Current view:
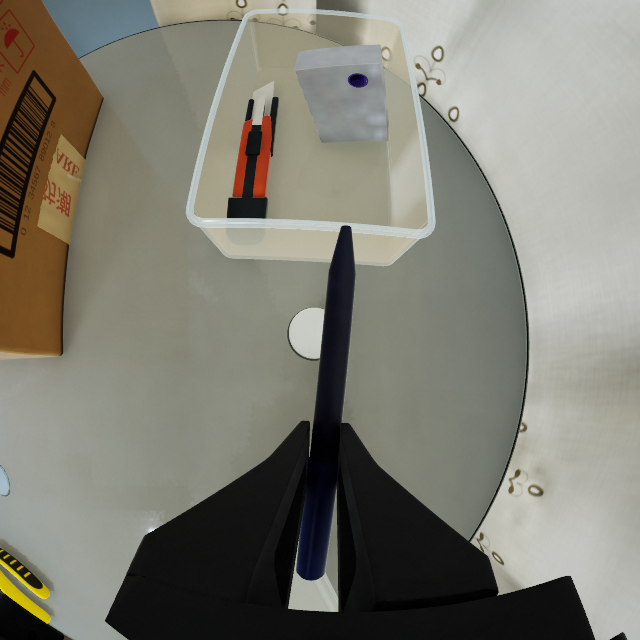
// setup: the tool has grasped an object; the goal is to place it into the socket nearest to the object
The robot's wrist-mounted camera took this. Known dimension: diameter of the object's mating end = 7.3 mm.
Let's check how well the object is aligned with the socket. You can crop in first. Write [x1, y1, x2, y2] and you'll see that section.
[110, 0, 470, 360]
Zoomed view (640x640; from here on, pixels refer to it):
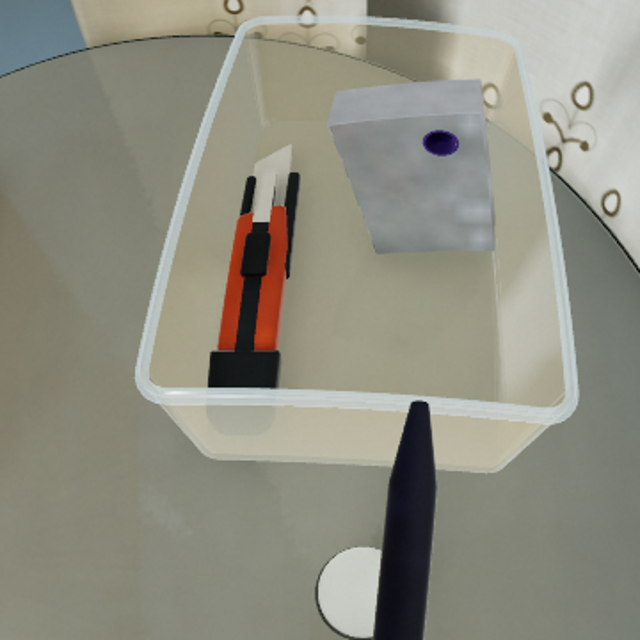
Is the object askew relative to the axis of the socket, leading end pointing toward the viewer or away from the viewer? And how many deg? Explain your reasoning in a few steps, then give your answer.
If it were straight, the object would be seen about 65° from end-on
It's seen about 66° from end-on
Its rear end leans 66 - 65 = 1° away from the viewer, so its leading end points toward the viewer
Answer: 1 degree toward
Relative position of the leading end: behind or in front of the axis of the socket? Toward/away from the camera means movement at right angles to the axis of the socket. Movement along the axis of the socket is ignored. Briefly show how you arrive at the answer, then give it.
Leading end at (420, 400), socket at (440, 143)
Gap along the axis ≈ 87.4 mm
Pushed straight in, it lands at (441, 133)
Its miss has a component of 10.2 px toward the viewer
Scale that way ≈ 2.5 px/mm
Offset = 10.2 / 2.5 = 4.1 mm
Answer: in front
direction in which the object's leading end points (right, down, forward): [0.10, -0.99, 0.12]
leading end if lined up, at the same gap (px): (420, 407)
